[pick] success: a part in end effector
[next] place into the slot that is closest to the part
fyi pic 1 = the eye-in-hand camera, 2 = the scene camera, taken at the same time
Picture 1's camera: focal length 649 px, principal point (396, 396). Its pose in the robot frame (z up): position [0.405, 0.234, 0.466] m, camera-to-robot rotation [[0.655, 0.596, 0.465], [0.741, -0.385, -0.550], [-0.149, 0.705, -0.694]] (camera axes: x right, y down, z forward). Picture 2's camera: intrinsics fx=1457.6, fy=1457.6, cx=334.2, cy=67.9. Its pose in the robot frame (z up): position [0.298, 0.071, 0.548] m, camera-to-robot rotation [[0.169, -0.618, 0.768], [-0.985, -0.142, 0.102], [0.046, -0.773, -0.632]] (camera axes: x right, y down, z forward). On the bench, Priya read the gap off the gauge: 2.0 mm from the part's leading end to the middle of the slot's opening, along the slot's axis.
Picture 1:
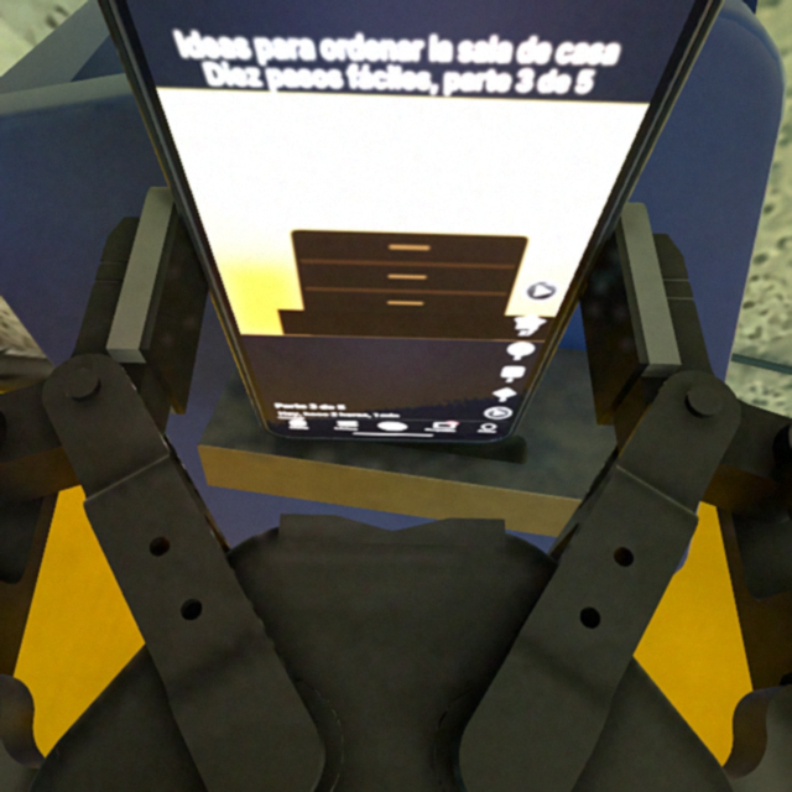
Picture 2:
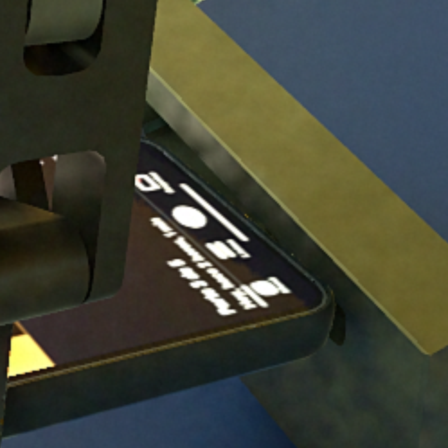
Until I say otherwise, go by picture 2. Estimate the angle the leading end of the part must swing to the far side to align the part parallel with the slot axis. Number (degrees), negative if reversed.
-12.1
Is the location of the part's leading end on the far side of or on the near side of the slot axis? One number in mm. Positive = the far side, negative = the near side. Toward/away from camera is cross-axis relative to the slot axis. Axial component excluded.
-3.9
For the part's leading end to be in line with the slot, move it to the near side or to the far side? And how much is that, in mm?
3.9 mm to the far side
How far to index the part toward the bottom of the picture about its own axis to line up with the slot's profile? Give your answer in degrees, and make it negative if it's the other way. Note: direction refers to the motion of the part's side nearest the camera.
8.3
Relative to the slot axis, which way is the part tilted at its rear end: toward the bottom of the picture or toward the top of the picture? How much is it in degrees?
12.2° up
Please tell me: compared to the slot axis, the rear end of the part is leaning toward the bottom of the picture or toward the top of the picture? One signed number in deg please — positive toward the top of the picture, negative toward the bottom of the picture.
12.2
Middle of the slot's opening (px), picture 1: (404, 433)
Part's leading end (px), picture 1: (388, 428)
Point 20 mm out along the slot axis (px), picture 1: (408, 388)
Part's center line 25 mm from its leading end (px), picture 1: (389, 392)
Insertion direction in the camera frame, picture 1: [-0.05, 0.70, 0.72]
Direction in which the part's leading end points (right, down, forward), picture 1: [-0.03, 0.45, 0.89]
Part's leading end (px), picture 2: (240, 230)
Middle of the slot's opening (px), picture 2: (234, 214)
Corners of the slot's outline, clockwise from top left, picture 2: (139, 93), (347, 313), (344, 353), (141, 132)
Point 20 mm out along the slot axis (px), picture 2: (151, 253)
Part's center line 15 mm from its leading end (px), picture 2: (178, 242)
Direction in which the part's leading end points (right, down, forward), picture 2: [0.78, -0.09, 0.62]
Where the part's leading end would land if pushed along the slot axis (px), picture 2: (248, 226)
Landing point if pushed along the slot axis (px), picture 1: (387, 432)
